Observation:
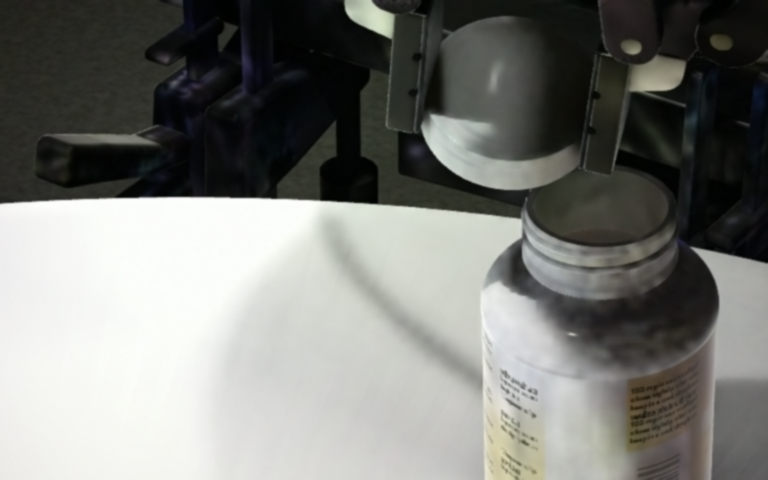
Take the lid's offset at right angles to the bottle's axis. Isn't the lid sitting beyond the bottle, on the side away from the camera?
No
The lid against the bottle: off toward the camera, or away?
toward the camera
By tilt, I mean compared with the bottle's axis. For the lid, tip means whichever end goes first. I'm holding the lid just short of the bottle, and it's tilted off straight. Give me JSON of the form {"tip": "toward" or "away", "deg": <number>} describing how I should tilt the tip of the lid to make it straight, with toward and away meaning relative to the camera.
{"tip": "toward", "deg": 23}
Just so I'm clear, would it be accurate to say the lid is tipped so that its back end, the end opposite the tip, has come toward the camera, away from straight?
Yes
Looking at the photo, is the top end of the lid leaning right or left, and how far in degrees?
Right, 4°
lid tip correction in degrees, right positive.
4
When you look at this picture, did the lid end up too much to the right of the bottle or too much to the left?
left
